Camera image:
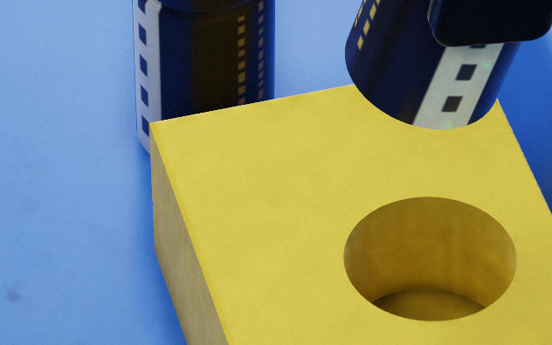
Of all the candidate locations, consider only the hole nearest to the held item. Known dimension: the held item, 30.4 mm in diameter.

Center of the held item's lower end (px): (420, 71)
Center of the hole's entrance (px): (430, 257)
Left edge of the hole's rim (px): (343, 254)
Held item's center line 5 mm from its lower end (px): (428, 53)
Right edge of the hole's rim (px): (517, 261)
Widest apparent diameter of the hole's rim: 174 px
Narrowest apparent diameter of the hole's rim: 124 px
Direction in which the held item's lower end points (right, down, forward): [-0.24, 0.61, 0.76]
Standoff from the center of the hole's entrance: 40 mm
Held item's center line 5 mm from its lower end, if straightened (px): (421, 51)
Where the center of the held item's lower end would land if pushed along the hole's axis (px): (414, 221)
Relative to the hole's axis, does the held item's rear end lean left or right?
Right
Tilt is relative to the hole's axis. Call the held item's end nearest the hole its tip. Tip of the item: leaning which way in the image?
Left
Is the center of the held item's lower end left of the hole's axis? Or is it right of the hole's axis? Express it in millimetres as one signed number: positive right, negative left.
-3
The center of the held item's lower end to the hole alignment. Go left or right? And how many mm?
3 mm right
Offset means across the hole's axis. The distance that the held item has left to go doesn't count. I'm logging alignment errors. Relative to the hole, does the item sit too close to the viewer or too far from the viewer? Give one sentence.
It sits too far from the viewer.
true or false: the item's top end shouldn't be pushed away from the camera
false
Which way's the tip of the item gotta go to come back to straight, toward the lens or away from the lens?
Toward
